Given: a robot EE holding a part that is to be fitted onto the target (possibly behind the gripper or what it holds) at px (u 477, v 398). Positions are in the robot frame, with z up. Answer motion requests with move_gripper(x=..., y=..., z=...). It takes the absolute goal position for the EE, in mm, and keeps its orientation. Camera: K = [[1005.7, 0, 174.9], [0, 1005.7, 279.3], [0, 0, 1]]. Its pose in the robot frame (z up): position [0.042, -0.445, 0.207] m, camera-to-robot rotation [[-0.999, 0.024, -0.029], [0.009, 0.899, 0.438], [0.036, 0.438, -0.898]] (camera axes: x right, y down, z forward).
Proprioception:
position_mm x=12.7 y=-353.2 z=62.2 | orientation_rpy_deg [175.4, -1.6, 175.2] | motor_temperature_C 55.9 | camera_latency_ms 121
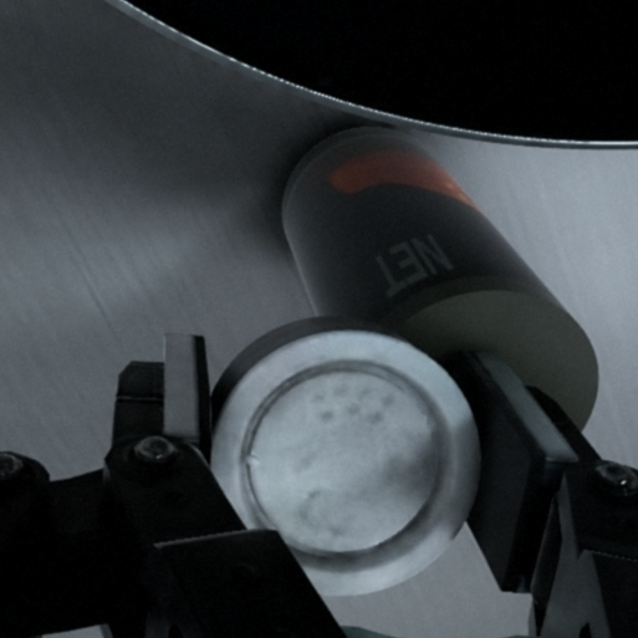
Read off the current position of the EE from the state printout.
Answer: x=12.7 y=-353.2 z=62.2
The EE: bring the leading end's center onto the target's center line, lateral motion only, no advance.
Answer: move_gripper(x=-13.5, y=-355.1, z=62.2)
